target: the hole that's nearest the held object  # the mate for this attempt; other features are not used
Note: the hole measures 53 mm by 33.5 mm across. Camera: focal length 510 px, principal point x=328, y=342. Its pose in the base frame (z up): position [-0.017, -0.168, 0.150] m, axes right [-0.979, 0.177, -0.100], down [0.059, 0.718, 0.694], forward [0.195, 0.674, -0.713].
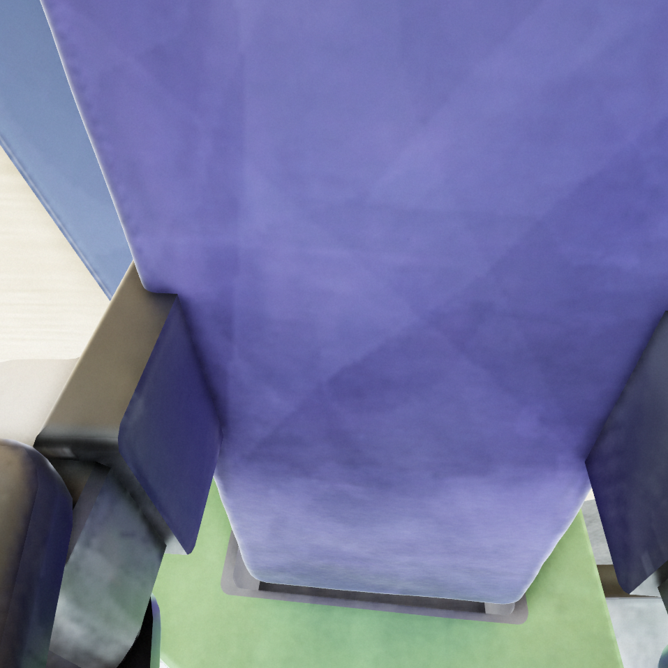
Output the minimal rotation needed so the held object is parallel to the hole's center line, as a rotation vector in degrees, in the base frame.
[0, 0, 1]
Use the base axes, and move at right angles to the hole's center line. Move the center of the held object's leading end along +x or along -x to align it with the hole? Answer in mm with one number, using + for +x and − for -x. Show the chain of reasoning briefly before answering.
Move right ≈ -2.1 mm, along [-0.99, 0.13, 0.01]
Move farther from the camera ≈ 1.7 mm, along [-0.01, 0.00, -1.00]
x: -2.1 × -0.99 + 1.7 × -0.01 = 2.1 mm
Answer: 2.1
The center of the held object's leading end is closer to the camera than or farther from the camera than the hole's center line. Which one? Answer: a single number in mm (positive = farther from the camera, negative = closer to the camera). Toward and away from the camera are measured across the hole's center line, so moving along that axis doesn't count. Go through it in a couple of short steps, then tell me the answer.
Leading end at x=382, y=520, hole at x=371, y=516
Gap along the axis ≈ 2.1 mm
Pushed straight in, it lands at x=381, y=525
Its miss has a component of 7.7 px closer to the camera
Scale that way ≈ 4.59 px/mm
Offset = 7.7 / 4.59 = 1.7 mm
Answer: -1.7
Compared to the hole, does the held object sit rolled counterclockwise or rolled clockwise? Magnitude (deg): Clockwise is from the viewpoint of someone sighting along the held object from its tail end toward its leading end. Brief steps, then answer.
Across its leading end, its midline runs from x=271, y=512 to x=497, y=529
Matched to the hole, that would run from x=271, y=511 to x=497, y=530
So it's rolled about 0°
Answer: 0°
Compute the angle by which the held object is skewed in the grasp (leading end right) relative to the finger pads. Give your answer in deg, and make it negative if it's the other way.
0
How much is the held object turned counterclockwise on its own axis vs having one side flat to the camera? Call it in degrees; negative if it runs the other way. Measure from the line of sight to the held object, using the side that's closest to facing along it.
3
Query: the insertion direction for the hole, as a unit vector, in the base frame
[0.13, 0.99, 0.00]
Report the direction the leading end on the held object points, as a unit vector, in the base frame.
[0.14, 0.99, 0.00]
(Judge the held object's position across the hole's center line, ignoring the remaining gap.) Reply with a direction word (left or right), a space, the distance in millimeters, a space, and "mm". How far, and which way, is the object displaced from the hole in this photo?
right 2.1 mm
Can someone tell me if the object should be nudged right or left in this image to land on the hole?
It should be nudged left.
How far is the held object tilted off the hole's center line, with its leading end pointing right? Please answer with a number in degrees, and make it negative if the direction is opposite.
-1
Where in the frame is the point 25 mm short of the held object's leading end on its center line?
x=387, y=449
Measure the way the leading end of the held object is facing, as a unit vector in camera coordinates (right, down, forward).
[0.04, 0.72, 0.70]
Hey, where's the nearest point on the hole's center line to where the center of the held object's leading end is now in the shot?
x=372, y=512
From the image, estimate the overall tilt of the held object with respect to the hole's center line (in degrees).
1
